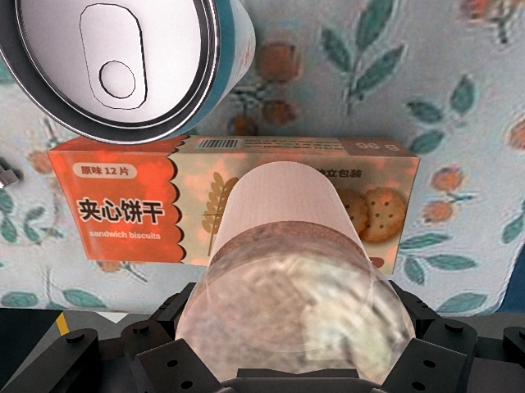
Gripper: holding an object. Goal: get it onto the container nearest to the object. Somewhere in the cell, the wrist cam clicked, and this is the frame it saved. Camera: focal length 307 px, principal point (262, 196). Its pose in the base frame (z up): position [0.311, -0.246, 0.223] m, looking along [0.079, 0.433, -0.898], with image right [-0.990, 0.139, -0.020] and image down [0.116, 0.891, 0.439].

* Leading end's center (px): (291, 335)
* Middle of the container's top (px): (288, 290)
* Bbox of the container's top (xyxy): [208, 221, 371, 346]
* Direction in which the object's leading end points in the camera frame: [0.04, -0.30, 0.95]
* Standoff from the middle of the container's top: 28 mm
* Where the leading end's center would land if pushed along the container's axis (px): (287, 283)
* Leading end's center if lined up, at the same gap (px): (293, 342)

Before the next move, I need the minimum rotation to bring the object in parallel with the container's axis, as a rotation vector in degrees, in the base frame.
[-9, 0, 0]

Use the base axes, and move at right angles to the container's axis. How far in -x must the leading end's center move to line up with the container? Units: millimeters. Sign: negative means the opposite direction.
0

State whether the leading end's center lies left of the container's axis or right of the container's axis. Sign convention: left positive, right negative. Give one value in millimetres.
0

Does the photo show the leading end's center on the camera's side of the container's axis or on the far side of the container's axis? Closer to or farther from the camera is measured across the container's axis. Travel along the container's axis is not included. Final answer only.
Camera's side

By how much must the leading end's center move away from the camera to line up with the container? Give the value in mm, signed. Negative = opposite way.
4

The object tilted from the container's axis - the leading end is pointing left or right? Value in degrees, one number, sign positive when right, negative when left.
0

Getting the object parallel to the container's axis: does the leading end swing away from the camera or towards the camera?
Towards

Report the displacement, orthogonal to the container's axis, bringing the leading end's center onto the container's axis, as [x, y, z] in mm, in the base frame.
[-0.1, 4.1, 0.0]
